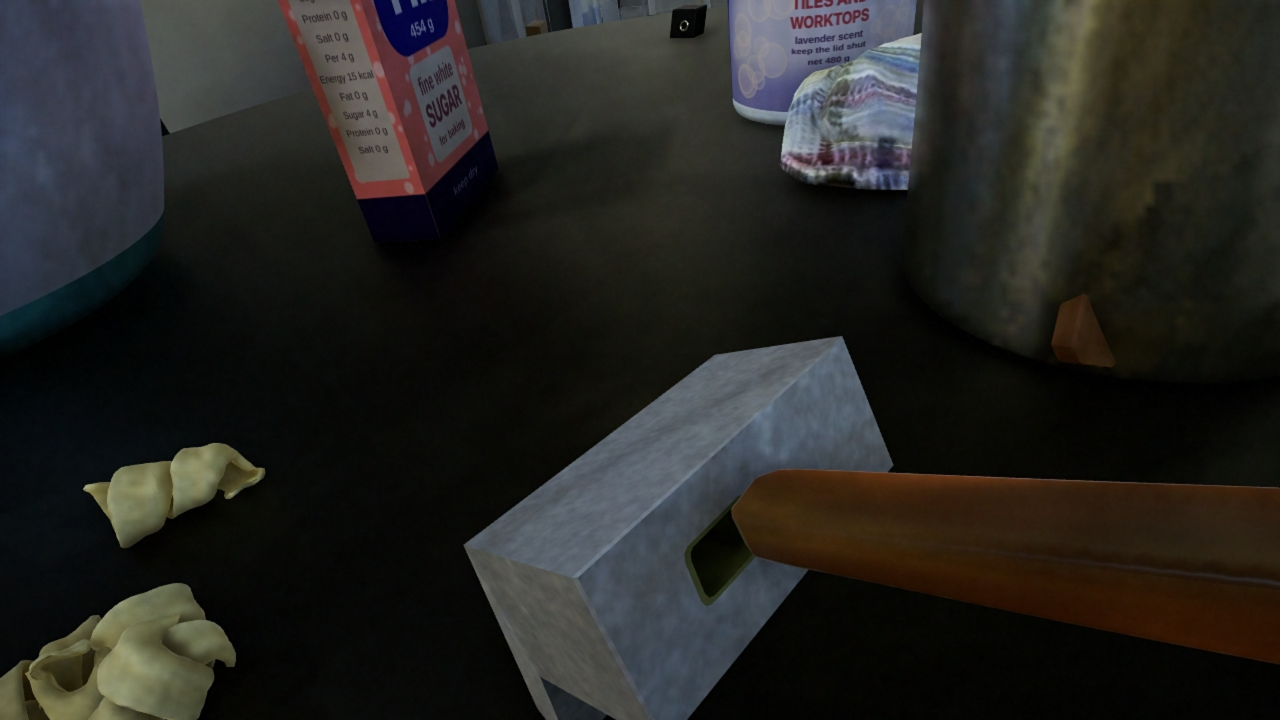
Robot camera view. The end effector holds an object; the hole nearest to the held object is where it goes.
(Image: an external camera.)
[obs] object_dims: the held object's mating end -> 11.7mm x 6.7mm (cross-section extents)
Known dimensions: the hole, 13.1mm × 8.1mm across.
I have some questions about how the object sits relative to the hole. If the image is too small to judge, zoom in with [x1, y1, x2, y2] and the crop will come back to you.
[610, 190, 1140, 720]
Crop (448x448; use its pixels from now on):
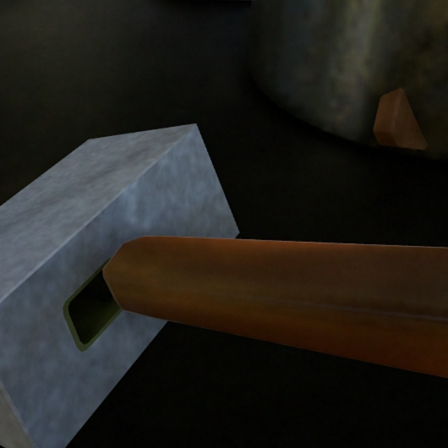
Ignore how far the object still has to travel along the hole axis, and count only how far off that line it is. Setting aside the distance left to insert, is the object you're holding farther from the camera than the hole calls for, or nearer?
Nearer
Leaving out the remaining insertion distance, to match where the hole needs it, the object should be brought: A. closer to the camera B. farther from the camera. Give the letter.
B
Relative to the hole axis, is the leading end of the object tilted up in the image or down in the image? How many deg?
1° up
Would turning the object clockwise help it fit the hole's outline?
Yes.
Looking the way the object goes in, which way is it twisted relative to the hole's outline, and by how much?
Counterclockwise, 6°
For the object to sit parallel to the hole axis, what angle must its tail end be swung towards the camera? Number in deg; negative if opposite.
1
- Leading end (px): [118, 270]
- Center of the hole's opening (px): [98, 302]
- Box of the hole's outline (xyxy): [68, 264, 125, 344]
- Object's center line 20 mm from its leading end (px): [232, 284]
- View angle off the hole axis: 46°
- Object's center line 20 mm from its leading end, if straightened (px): [231, 282]
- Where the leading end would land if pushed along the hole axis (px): [91, 267]
